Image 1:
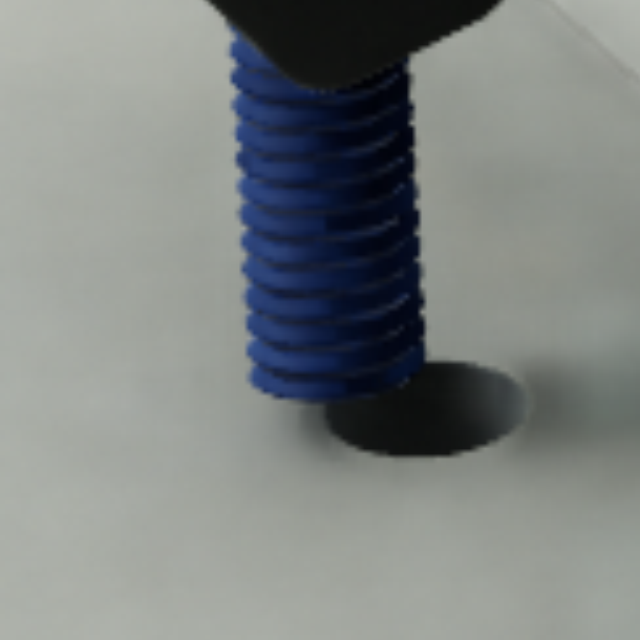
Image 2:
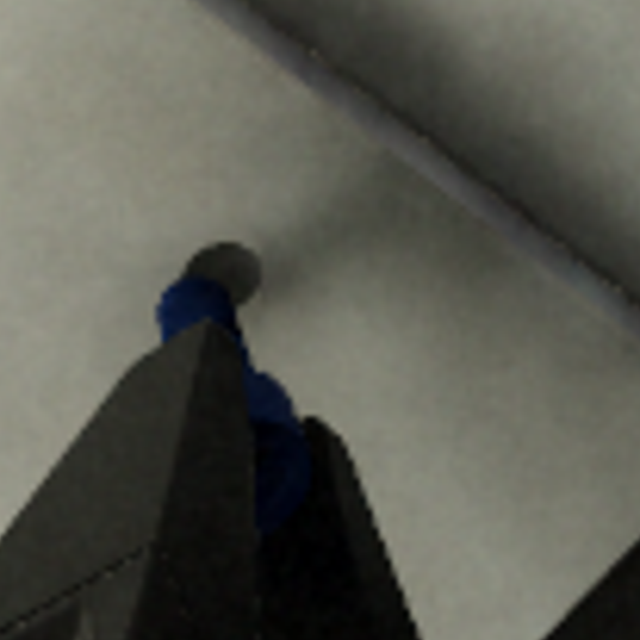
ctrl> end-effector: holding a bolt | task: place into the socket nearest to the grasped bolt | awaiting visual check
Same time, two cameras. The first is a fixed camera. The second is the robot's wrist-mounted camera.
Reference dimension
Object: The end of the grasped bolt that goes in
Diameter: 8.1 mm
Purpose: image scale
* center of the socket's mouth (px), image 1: (428, 407)
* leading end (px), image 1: (337, 369)
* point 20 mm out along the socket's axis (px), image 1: (399, 7)
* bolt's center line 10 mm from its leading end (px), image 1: (325, 161)
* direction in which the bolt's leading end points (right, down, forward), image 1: [0.05, 0.93, 0.35]
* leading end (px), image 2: (192, 306)
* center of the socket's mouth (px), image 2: (221, 278)
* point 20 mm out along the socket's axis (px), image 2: (265, 405)
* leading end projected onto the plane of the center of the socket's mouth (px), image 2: (189, 294)
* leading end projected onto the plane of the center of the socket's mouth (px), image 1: (340, 411)

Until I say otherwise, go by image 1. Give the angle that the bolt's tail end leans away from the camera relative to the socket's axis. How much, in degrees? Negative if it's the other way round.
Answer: +6

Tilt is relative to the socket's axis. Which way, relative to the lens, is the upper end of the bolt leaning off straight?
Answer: Away from the lens

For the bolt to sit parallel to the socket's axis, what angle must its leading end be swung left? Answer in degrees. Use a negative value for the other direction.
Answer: -1

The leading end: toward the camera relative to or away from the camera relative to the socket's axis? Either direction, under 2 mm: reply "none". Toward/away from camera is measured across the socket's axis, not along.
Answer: none
